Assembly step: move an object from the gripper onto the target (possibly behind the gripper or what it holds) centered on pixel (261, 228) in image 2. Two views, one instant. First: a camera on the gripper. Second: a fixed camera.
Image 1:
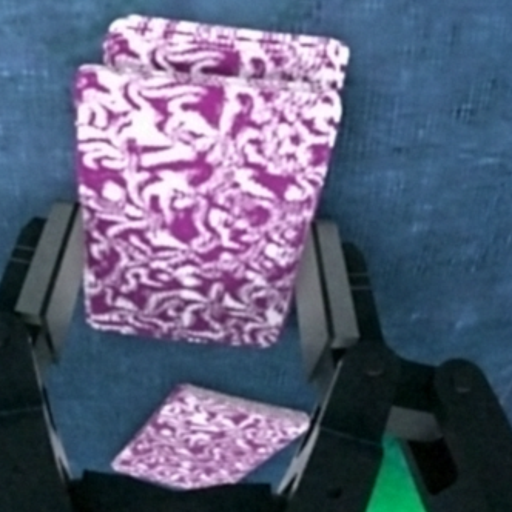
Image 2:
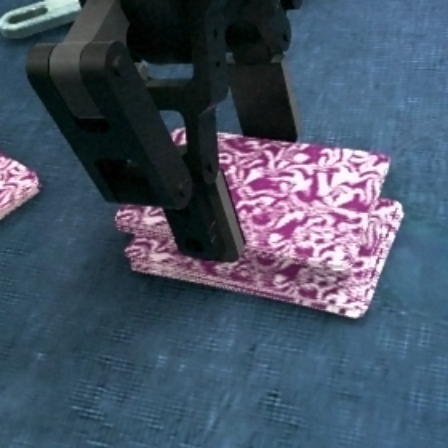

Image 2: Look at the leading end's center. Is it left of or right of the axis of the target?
Left

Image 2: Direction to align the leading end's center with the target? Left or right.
Right

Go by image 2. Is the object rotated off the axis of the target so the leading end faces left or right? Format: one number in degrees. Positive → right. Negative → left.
2

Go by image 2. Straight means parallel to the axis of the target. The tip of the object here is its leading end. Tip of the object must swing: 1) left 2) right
1

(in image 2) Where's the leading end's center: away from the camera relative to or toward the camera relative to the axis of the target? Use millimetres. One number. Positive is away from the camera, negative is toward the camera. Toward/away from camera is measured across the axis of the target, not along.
5

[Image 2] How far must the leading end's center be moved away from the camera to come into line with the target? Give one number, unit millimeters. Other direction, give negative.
-5

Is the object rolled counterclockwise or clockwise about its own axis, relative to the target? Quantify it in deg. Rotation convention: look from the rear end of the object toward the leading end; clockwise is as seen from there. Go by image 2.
Counterclockwise, 1°
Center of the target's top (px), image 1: [212, 191]
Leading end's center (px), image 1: [193, 226]
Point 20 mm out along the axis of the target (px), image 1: [208, 237]
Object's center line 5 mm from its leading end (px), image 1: [191, 238]
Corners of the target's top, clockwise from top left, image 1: [111, 24], [345, 46], [289, 308], [111, 291]
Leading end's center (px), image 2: [252, 197]
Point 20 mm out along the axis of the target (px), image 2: [257, 188]
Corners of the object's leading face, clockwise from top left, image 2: [175, 136], [391, 162], [350, 273], [115, 231]
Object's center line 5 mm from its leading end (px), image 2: [251, 187]
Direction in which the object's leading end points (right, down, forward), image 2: [0.19, 0.71, 0.68]
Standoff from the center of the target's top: 11 mm
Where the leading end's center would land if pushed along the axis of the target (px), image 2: [254, 219]
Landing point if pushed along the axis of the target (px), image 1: [196, 201]

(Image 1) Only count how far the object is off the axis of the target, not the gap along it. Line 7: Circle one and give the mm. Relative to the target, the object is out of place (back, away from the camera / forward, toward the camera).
Back, away from the camera, 4 mm

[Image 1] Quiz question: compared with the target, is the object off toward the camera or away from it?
Away from it
